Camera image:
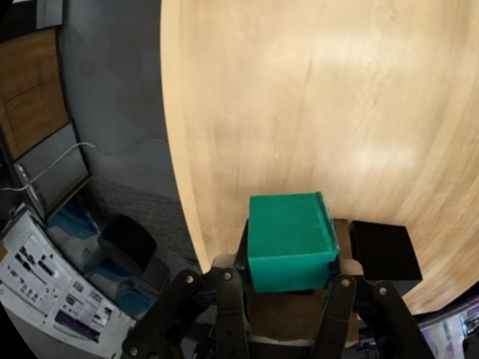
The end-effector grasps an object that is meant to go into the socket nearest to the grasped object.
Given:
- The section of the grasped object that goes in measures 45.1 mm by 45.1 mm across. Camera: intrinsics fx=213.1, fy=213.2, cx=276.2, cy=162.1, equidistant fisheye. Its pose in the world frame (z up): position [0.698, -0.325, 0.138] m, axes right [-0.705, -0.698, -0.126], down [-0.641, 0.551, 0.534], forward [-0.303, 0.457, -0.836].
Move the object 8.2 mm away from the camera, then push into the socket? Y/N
No. Twist the object 10.9° clockwise, as seen from its back end. Then make that move, and push it straight in.
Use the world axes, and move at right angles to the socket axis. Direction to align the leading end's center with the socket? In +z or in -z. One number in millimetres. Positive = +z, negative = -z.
-8.2
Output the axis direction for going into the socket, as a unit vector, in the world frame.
[-0.70, 0.72, 0.00]
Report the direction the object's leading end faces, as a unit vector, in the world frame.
[-0.71, 0.71, -0.01]
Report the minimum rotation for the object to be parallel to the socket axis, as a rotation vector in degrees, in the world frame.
[0, 0, -1]
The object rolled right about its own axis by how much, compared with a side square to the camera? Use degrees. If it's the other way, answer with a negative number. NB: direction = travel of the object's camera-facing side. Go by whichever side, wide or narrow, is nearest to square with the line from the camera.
8.7
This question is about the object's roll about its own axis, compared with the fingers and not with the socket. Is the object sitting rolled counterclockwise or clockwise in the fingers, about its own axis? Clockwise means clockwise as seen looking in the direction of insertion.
counterclockwise
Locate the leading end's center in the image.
x=287, y=262
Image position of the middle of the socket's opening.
x=287, y=266
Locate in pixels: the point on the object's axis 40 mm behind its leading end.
x=289, y=225
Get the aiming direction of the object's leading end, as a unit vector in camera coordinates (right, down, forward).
[0.00, 0.84, 0.54]
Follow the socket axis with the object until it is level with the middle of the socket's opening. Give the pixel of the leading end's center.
x=286, y=275
